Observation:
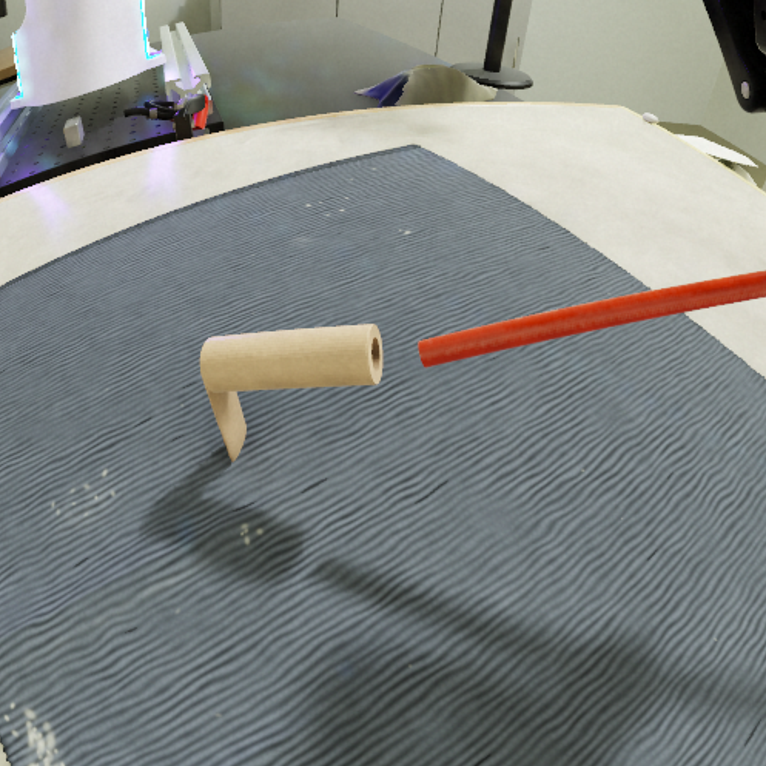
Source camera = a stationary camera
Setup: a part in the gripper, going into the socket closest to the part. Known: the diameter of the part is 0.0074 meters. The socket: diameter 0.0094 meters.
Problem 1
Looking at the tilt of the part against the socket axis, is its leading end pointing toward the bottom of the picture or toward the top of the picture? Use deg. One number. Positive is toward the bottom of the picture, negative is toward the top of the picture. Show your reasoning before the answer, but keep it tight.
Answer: Leading end at [422, 354]
50 mm back along its center line: [607, 313]
If it were straight, that would be at [610, 349]
The difference has a component of 35.6 px toward the top of the picture
At about 3.79 px/mm, that's 35.6 / 3.79 = 9.4 mm
Its rear end leans asin(9.4 / 50) = 11° that way, so its leading end points toward the bottom of the picture
Answer: 11

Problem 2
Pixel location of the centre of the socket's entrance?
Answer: [375, 354]

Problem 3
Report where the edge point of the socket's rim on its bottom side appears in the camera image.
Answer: [376, 371]

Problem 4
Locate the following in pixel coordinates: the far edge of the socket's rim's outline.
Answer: [379, 354]

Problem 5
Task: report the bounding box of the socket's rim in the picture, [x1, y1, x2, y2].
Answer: [371, 337, 379, 371]

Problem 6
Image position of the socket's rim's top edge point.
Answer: [375, 337]

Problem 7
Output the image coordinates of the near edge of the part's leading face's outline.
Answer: [419, 354]

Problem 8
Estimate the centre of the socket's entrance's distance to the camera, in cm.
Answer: 14.5 cm

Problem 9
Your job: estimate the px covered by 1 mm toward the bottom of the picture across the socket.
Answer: 3.7

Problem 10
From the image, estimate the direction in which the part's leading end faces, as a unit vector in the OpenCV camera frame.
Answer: [-0.97, 0.21, 0.13]

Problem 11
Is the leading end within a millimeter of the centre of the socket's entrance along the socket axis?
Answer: no

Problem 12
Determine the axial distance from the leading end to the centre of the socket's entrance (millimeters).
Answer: 12.6

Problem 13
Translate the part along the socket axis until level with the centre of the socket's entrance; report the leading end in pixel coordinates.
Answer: [376, 356]
